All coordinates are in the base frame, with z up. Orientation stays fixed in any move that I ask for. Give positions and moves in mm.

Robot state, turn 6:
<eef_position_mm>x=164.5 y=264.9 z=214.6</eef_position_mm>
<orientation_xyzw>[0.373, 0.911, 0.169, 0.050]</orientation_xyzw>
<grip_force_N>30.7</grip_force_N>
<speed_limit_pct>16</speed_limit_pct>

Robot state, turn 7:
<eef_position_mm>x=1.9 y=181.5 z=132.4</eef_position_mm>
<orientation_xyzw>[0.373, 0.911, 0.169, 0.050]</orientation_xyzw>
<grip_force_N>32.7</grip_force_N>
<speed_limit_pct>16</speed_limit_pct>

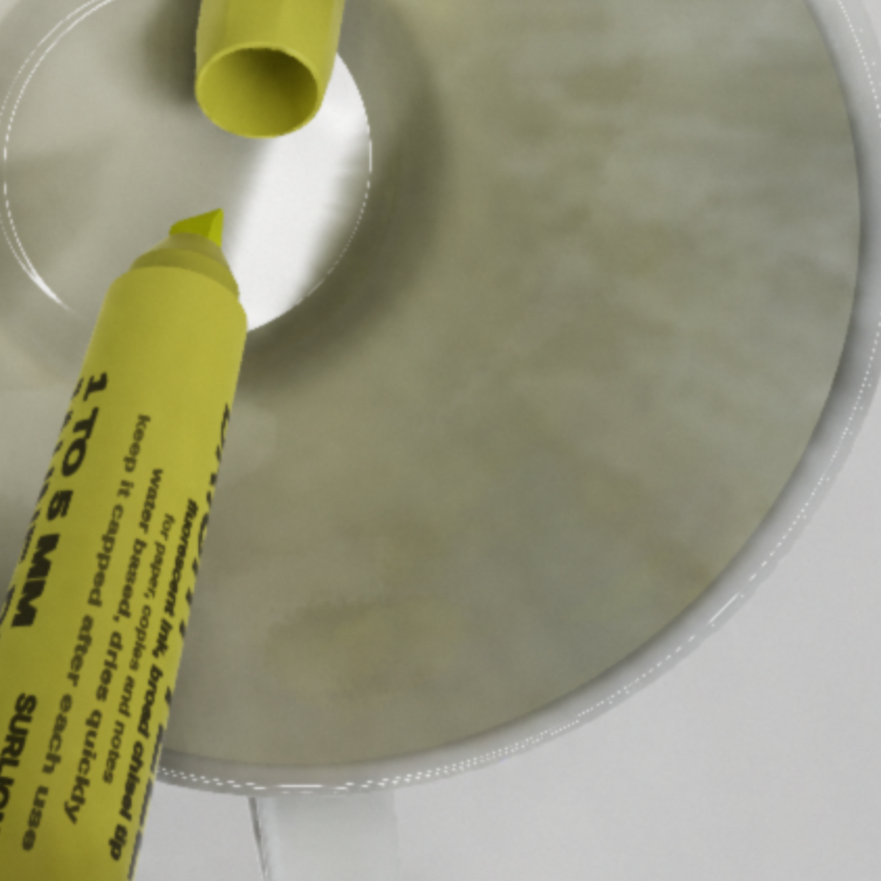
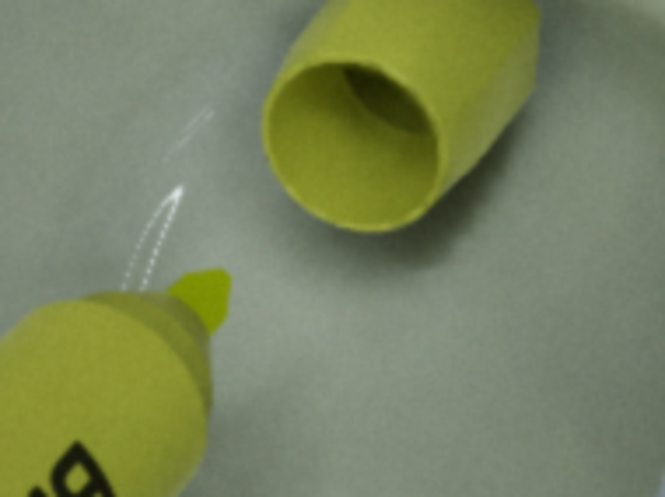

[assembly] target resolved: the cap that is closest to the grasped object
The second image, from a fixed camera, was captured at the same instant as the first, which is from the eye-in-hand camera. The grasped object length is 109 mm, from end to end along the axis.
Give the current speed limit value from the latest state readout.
16%
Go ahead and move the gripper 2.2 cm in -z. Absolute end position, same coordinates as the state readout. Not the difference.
x=1.9 y=181.5 z=110.4
